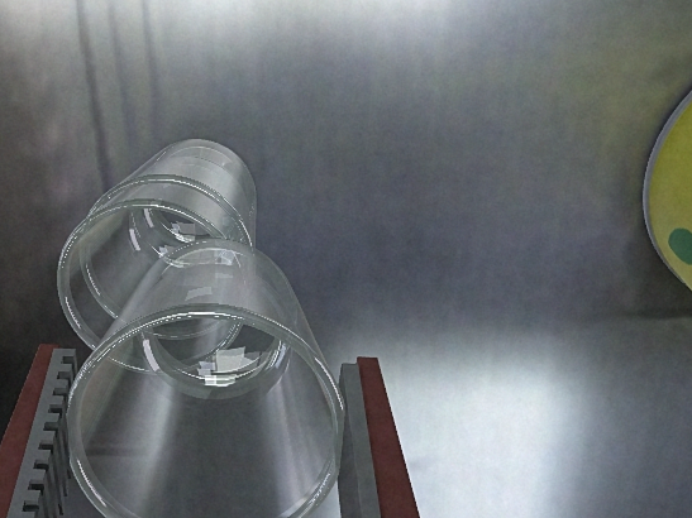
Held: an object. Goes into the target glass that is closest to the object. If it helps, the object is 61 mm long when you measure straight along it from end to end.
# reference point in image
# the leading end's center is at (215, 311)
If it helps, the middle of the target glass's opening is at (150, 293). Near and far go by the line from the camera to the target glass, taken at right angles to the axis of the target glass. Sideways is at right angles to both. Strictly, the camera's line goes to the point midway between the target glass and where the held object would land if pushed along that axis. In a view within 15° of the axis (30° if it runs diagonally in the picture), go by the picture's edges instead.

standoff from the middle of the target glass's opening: 11.2 mm
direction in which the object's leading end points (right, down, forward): [0.01, -0.34, 0.94]
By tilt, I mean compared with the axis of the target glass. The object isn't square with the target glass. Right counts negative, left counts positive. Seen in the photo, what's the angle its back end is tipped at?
-4.3°
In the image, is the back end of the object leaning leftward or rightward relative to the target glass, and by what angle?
Rightward, 4.3°
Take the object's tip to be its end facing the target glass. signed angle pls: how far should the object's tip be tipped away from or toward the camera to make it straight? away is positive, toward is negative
-6.9°
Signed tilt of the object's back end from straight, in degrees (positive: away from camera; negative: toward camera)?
-6.9°
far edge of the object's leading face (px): (188, 378)
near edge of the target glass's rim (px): (179, 216)
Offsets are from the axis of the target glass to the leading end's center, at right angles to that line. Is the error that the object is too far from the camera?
No
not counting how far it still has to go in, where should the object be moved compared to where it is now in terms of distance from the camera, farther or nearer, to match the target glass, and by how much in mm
farther, 8.3 mm
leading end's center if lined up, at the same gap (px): (141, 312)
